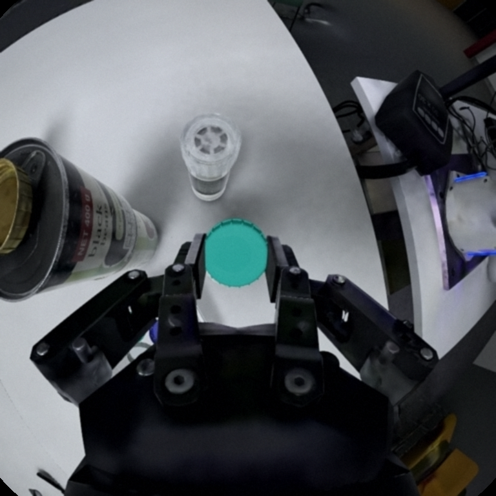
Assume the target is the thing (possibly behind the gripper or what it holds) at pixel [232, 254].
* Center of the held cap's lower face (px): x=235, y=251
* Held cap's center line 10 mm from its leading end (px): x=235, y=256
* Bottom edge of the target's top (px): x=233, y=288
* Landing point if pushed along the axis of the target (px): x=232, y=251
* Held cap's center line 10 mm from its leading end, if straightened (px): x=237, y=251
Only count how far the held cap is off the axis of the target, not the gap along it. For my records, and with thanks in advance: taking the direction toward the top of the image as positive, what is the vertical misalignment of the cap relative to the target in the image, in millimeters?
+2 mm
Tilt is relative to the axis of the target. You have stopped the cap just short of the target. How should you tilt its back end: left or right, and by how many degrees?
Right, 6°
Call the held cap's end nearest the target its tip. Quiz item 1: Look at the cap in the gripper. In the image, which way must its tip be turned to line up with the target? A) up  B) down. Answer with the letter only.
B
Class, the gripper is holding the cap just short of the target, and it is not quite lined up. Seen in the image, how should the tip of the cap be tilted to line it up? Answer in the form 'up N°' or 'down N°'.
down 16°
